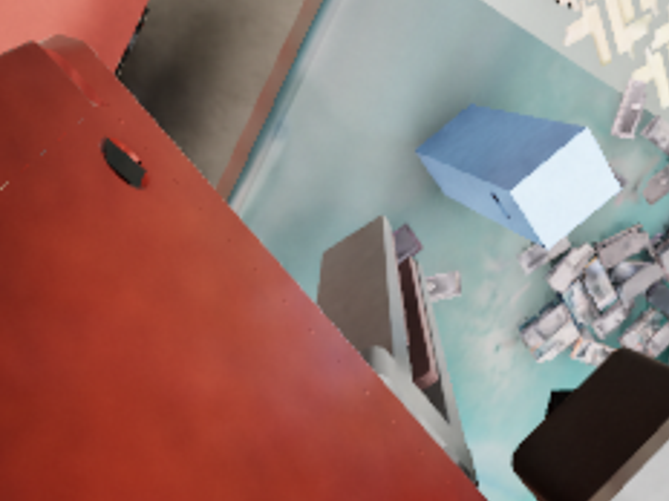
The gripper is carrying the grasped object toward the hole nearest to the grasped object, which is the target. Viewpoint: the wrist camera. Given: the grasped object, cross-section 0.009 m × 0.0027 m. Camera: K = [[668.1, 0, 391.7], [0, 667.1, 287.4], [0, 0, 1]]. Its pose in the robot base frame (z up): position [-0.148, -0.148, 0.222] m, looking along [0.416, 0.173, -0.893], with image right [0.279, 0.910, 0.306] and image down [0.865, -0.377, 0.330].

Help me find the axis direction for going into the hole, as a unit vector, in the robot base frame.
[-0.33, 0.95, 0.00]

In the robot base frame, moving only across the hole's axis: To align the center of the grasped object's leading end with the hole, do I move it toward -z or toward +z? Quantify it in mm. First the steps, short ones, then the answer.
Move toward the bottom of the picture ≈ 8.5 mm, along [0.85, 0.29, 0.44]
Move further from the camera ≈ 1.9 mm, along [0.41, 0.14, -0.90]
z: 8.5 × 0.44 + 1.9 × -0.9 = 2.0 mm
Final answer: +z, 2.0 mm

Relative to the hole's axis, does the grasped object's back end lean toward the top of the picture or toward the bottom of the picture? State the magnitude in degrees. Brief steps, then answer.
Leading end at [415, 235]
10 mm back along its center line: [387, 257]
If it were straight, that would be at [387, 258]
The difference has a component of 0.7 px toward the top of the picture
At about 3.62 px/mm, that's 0.7 / 3.62 = 0.2 mm
Its back end leans asin(0.2 / 10) = 1° that way, so its leading end points toward the bottom of the picture
Final answer: up, 1°

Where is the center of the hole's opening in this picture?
[500, 205]

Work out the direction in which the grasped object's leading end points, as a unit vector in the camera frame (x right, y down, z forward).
[0.78, -0.62, 0.00]

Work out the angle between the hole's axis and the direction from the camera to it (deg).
77°

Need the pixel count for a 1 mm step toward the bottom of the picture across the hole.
3.6

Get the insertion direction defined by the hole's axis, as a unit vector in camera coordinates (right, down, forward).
[0.77, -0.64, 0.03]

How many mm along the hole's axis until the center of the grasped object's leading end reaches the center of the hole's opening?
23.9 mm

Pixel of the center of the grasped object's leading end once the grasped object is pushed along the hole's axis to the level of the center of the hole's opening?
[481, 180]

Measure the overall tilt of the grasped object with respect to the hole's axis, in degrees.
2°
